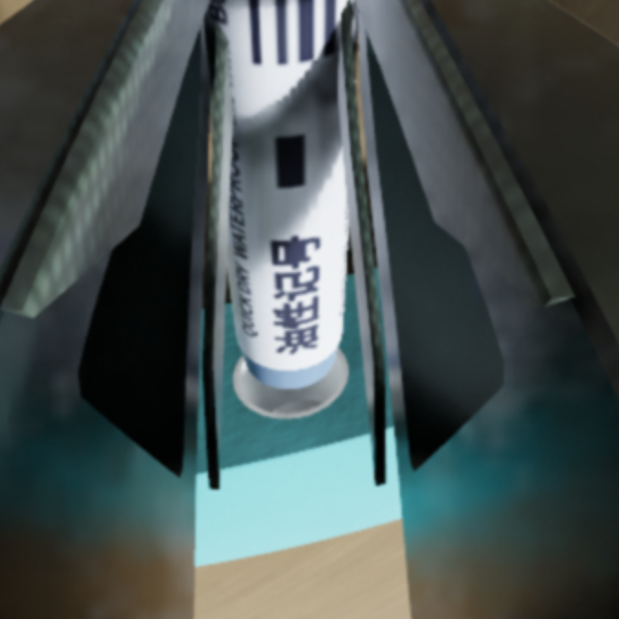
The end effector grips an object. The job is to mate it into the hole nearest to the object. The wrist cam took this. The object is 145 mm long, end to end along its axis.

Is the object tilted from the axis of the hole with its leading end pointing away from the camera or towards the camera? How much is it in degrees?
away, 2°
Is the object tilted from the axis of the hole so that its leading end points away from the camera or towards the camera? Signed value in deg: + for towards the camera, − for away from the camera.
-2
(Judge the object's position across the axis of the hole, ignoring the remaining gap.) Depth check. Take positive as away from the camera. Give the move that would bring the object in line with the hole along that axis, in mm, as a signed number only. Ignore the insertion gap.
+3.2
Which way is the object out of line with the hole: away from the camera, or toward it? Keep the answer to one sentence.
It is out of line toward the camera.
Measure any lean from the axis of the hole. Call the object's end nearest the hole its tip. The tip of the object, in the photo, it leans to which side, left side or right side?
left
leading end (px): (290, 357)
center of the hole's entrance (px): (290, 374)
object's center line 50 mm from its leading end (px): (281, 137)
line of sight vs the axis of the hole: 32°
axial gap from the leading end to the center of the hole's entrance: 10.5 mm
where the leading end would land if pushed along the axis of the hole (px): (296, 387)
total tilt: 5°
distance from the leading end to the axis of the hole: 3.2 mm
